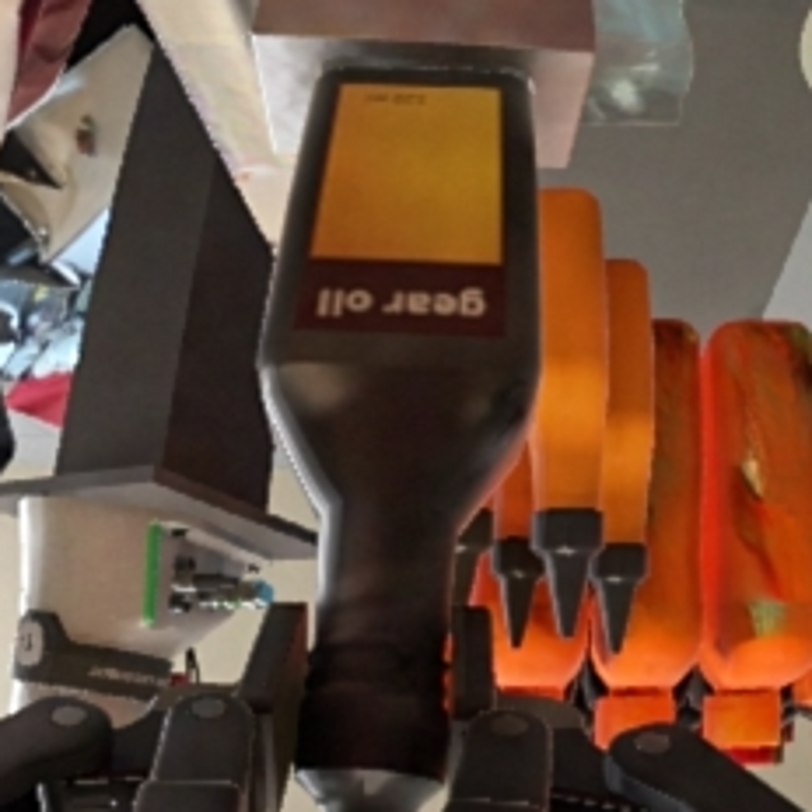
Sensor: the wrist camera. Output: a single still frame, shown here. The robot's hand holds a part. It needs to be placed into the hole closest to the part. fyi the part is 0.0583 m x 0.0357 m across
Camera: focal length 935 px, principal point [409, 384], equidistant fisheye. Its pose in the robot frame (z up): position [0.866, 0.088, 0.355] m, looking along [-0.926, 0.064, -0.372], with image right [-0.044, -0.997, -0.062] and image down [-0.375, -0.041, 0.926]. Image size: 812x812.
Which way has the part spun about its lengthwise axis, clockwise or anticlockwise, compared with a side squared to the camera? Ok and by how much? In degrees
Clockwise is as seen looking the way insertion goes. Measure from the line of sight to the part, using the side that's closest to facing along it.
Anticlockwise, 4 deg
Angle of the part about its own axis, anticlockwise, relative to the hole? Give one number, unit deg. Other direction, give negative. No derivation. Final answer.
2
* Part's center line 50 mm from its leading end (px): [411, 247]
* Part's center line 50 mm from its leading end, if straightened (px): [411, 274]
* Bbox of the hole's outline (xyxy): [309, 55, 538, 150]
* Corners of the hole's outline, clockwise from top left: [309, 55], [538, 67], [523, 150], [319, 138]
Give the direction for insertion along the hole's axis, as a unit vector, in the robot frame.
[0.00, 0.00, -1.00]
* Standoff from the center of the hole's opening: 4 mm
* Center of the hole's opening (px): [422, 104]
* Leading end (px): [422, 113]
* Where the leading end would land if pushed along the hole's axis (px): [423, 103]
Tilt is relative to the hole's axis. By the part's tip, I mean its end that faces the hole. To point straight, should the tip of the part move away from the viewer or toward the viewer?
toward
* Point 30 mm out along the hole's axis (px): [415, 194]
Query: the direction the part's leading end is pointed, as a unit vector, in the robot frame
[-0.22, 0.01, -0.98]
